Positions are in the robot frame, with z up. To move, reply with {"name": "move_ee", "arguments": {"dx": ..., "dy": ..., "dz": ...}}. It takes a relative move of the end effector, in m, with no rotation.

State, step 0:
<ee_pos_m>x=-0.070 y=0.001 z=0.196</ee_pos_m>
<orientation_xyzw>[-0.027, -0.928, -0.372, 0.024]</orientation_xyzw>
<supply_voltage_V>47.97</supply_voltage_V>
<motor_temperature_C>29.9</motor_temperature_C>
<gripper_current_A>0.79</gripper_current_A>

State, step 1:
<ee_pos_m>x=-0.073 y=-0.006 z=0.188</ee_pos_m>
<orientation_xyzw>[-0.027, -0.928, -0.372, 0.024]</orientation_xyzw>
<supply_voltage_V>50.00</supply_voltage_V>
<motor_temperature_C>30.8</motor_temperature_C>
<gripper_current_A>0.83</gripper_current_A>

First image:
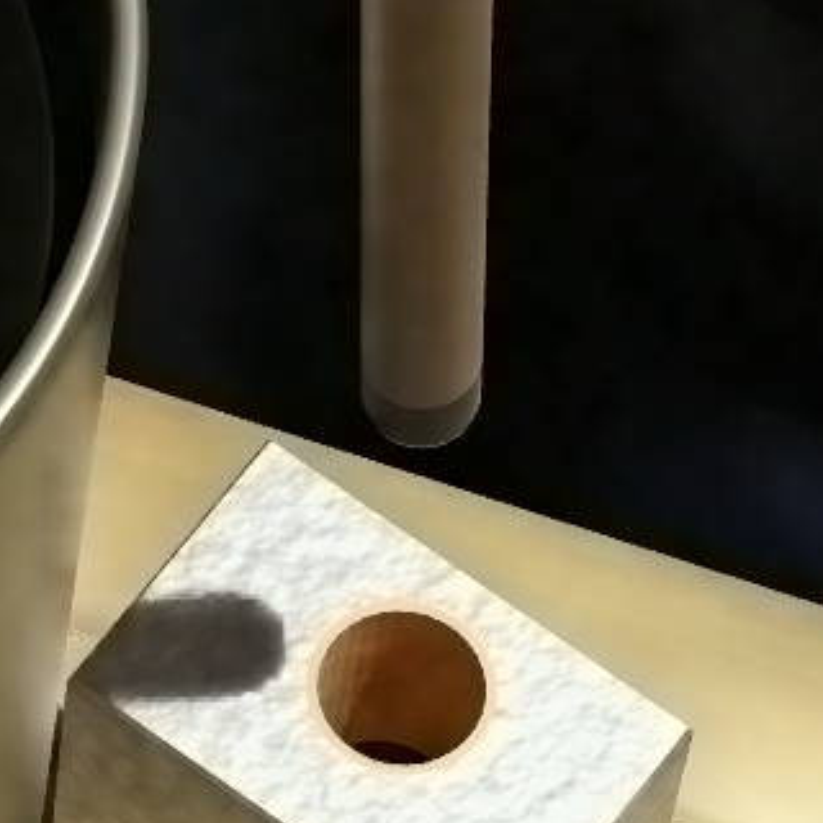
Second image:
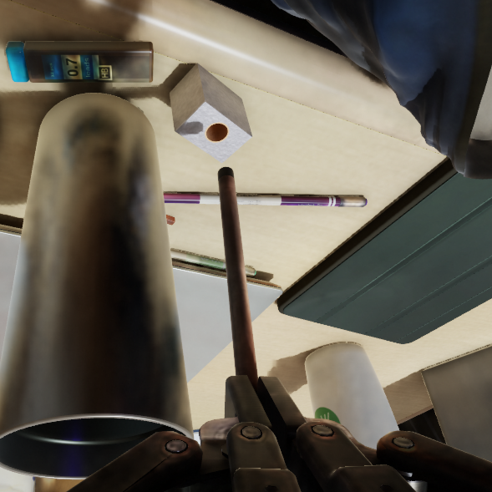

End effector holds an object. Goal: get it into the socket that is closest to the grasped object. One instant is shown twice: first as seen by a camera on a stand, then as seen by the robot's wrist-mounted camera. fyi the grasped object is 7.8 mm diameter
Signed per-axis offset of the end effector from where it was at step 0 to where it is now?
x=-0.003 y=-0.007 z=-0.008

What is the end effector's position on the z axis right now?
0.188

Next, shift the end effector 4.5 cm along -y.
{"name": "move_ee", "arguments": {"dx": 0.000, "dy": -0.045, "dz": 0.000}}

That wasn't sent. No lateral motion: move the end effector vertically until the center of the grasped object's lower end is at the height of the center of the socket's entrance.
{"name": "move_ee", "arguments": {"dx": 0.000, "dy": 0.000, "dz": -0.036}}
